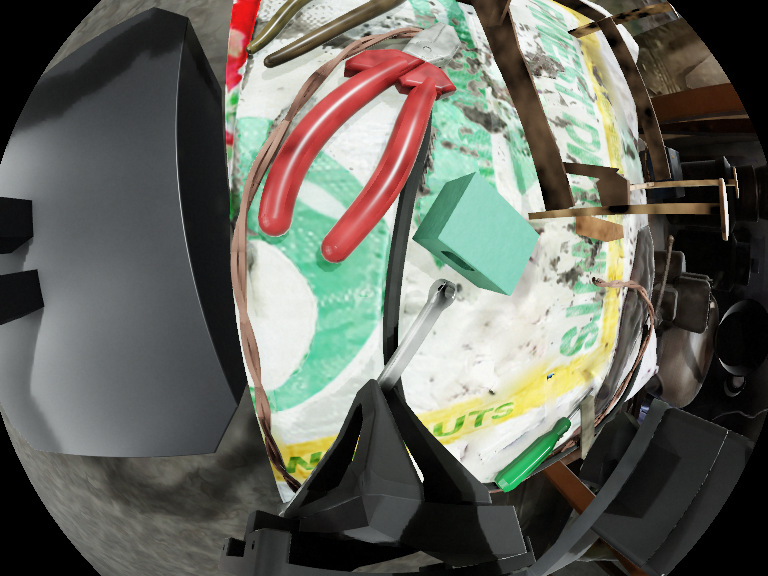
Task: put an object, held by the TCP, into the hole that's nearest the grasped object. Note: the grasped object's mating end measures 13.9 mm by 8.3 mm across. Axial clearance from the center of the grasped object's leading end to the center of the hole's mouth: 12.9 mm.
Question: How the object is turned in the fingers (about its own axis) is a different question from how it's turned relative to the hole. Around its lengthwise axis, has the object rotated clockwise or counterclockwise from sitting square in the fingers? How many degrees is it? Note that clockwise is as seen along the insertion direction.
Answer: 14° clockwise
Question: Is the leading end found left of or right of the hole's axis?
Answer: Right
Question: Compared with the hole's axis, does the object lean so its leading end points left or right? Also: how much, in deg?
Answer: 1° right
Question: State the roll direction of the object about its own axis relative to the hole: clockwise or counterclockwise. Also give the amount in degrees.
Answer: 13° clockwise
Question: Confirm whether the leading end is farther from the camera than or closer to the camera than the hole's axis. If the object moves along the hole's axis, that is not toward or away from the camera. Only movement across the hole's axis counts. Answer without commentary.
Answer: Closer
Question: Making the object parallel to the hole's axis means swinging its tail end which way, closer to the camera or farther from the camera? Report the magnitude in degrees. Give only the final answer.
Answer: 2° closer
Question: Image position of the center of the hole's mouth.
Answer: (457, 261)
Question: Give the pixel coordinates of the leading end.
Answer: (450, 281)
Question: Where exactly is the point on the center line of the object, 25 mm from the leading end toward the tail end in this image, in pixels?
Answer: (424, 323)
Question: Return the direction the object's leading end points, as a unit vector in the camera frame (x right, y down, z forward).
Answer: [0.53, -0.85, -0.02]
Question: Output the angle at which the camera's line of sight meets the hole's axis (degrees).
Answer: 76
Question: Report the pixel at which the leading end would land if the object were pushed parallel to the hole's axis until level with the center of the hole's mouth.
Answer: (462, 259)
